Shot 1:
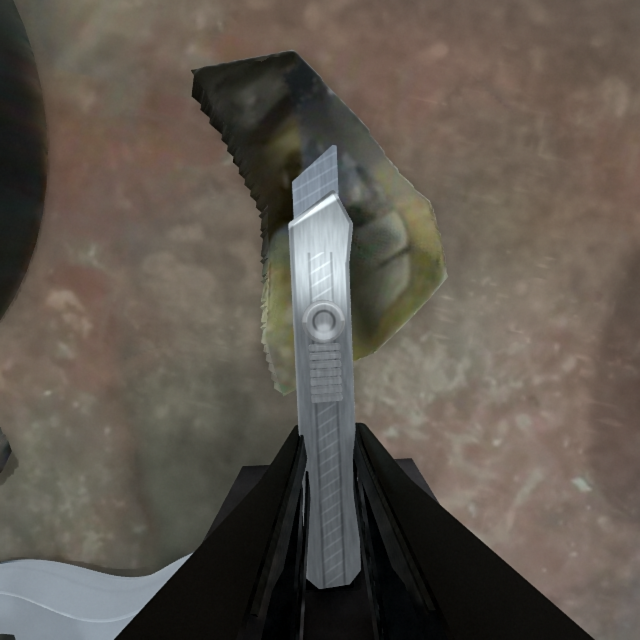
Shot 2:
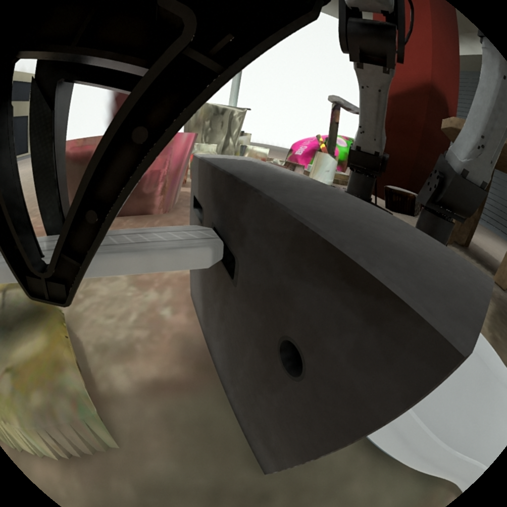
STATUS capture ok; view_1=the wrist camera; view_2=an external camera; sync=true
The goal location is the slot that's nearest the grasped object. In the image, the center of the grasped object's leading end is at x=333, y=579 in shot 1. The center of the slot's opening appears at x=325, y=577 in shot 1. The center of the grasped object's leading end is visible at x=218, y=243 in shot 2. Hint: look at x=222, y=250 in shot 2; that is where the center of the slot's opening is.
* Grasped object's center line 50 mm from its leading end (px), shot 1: x=328, y=453
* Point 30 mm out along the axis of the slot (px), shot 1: x=321, y=502
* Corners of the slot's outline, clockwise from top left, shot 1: x=298, y=568, x=352, y=566, x=355, y=588, x=296, y=590
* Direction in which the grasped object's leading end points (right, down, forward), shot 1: [0.04, 1.00, 0.04]
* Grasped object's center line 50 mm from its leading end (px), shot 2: x=59, y=254
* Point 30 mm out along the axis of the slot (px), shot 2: x=120, y=260
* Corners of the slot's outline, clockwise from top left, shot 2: x=213, y=225, x=236, y=259, x=233, y=282, x=212, y=244
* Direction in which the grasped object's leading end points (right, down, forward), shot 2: [0.91, -0.07, 0.41]
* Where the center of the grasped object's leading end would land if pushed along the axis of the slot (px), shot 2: x=219, y=243
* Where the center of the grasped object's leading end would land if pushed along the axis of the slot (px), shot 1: x=333, y=580
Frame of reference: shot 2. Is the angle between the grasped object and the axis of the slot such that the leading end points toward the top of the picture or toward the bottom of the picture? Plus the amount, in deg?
Down, 1.3 deg
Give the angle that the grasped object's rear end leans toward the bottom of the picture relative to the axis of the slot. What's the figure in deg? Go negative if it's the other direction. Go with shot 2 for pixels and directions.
-1.3
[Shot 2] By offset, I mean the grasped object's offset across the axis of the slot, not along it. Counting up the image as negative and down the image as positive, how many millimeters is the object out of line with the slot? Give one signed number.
-2.3 mm
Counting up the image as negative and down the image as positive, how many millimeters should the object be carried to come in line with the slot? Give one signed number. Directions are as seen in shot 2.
+2.3 mm
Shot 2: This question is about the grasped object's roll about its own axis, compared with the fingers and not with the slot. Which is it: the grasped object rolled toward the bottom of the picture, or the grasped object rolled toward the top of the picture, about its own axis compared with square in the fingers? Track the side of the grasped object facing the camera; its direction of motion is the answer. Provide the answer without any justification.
Up
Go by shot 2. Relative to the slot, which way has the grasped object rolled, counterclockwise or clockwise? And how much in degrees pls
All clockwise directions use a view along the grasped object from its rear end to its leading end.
Counterclockwise, 6.2 deg
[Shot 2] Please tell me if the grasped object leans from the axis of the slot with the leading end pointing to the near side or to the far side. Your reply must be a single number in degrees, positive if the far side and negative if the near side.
-0.5
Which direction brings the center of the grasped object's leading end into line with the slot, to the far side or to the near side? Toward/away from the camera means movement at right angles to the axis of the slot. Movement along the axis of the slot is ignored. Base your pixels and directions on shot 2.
Near side
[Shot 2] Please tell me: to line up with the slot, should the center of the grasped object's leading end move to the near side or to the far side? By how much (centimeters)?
Near side, 0.20 cm
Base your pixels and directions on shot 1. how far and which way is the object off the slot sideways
2.9 mm right
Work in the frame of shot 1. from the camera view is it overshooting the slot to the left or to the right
to the right
